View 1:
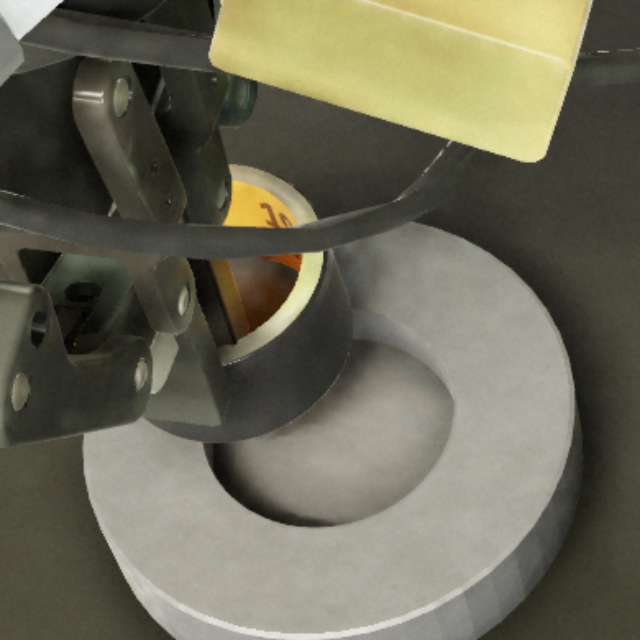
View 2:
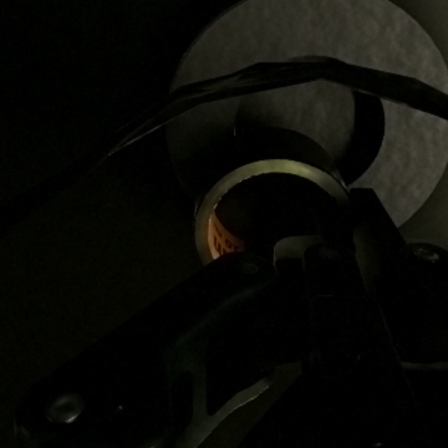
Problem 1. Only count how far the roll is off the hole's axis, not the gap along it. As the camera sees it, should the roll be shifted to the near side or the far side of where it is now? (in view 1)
the near side
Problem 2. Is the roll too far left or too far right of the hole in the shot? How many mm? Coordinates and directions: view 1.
Left, 12.0 mm
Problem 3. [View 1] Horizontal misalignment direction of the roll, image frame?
left
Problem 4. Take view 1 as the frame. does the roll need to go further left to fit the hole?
no
